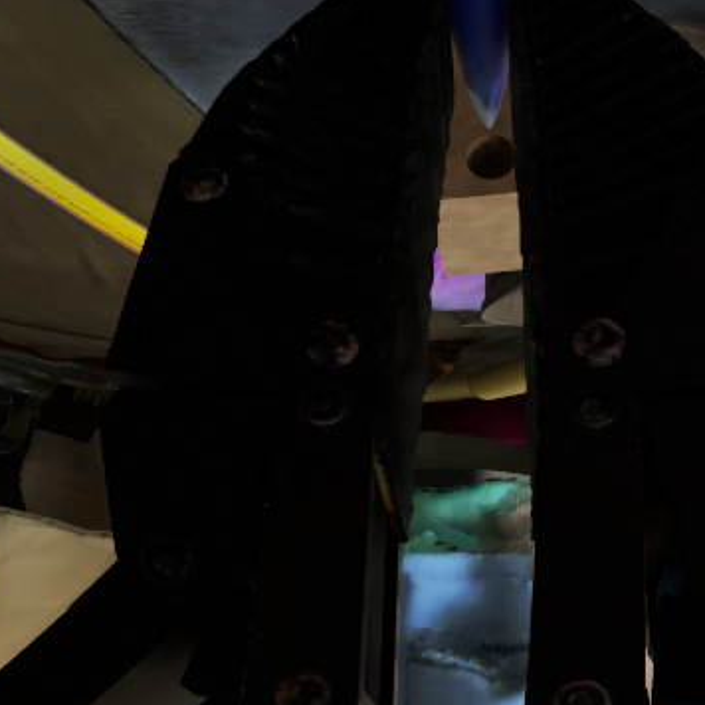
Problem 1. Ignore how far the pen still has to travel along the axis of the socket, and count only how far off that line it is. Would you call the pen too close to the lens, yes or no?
Yes
